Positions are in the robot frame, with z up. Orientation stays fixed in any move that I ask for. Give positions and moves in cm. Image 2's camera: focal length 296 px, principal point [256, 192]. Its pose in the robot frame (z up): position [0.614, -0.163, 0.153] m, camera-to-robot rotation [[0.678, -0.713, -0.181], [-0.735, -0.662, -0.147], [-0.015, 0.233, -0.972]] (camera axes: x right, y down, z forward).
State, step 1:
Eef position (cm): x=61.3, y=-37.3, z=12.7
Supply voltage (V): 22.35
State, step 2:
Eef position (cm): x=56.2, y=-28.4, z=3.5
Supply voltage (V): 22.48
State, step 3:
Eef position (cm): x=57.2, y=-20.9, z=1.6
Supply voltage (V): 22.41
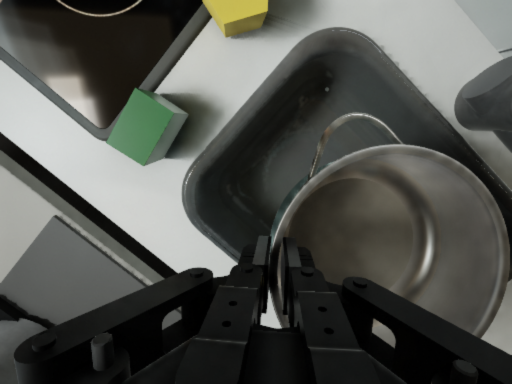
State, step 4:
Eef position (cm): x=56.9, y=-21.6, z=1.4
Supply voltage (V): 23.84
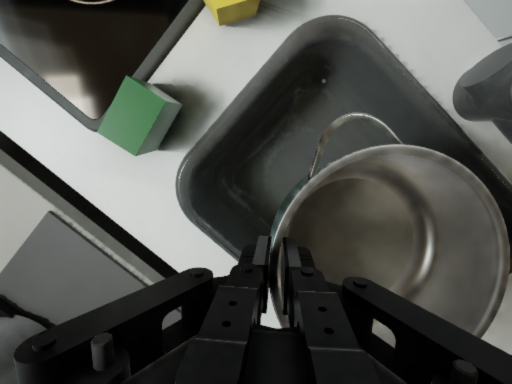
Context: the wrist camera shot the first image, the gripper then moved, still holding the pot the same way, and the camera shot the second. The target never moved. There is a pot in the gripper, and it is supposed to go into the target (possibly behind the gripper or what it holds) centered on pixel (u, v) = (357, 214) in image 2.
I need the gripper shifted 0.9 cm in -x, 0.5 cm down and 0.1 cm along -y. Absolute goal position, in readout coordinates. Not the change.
x=56.0, y=-21.7, z=0.9
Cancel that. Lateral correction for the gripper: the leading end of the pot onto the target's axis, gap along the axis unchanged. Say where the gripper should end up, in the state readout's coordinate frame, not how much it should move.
x=58.5, y=-21.6, z=1.4
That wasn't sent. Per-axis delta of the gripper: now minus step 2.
x=0.7, y=6.8, z=-2.1
